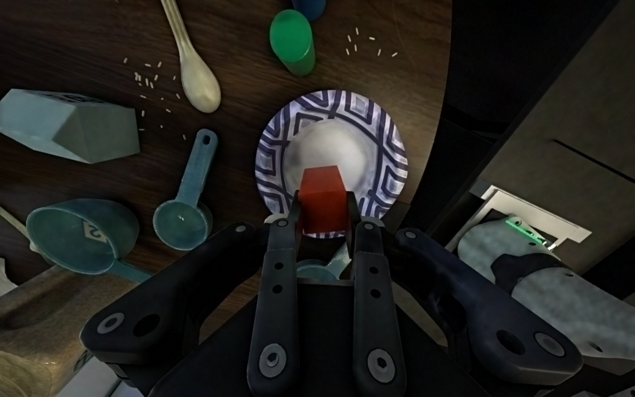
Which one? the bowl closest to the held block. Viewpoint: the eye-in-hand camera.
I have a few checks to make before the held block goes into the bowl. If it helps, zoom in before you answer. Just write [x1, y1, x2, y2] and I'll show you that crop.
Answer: [210, 50, 510, 350]
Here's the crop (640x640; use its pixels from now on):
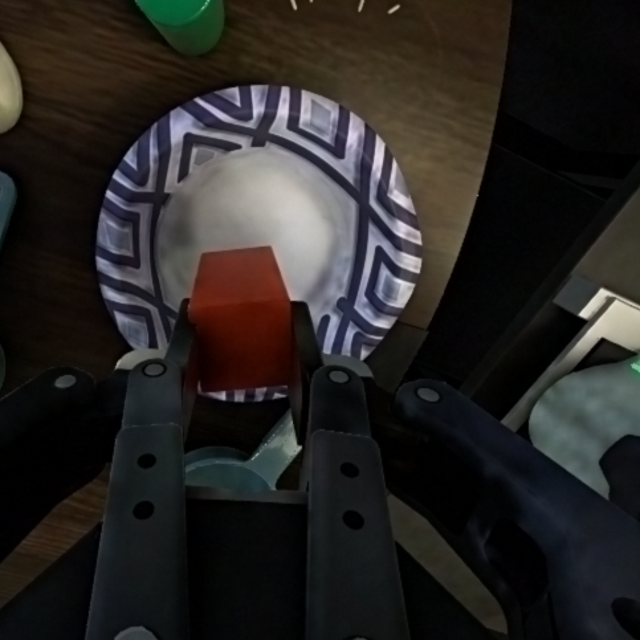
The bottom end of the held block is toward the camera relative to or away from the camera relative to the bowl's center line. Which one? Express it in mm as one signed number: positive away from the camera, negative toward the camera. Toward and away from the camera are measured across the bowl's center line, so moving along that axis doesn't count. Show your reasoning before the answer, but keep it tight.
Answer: Leading end at (239, 282), bowl at (255, 268)
Gap along the axis ≈ 19.9 mm
Pushed straight in, it lands at (239, 268)
Its miss has a component of 0.8 px toward the camera
Scale that way ≈ 2.04 px/mm
Offset = 0.8 / 2.04 = 0.4 mm
Final answer: -0.4
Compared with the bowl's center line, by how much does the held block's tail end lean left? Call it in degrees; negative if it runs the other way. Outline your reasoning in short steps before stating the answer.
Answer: Leading end at (239, 282)
50 mm back along its center line: (242, 334)
If it were straight, that would be at (238, 335)
The difference has a component of 4.0 px right
At about 3.15 px/mm, that's 4.0 / 3.15 = 1.3 mm
Its tail end leans asin(1.3 / 50) = 1° that way, so its leading end points left
Final answer: -1
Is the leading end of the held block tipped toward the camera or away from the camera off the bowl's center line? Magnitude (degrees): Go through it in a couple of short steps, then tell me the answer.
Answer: If it were straight, the held block would be seen about 20° from end-on
It's seen about 20° from end-on
Its tail end leans 20 - 20 = 0°
Final answer: 0°
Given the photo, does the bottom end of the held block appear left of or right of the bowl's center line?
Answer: left
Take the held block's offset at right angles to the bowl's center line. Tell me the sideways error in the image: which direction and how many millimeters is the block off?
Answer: Left, 7.1 mm
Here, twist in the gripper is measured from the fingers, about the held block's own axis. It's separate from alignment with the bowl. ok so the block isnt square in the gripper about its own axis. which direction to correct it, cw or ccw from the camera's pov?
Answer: cw
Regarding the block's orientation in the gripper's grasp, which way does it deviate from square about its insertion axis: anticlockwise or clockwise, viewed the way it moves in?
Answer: Anticlockwise
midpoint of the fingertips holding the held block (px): (244, 324)
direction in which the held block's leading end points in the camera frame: [0.00, -0.41, 0.91]
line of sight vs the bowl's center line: 18°
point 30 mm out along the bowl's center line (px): (257, 290)
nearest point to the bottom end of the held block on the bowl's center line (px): (256, 282)
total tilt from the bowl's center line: 1°
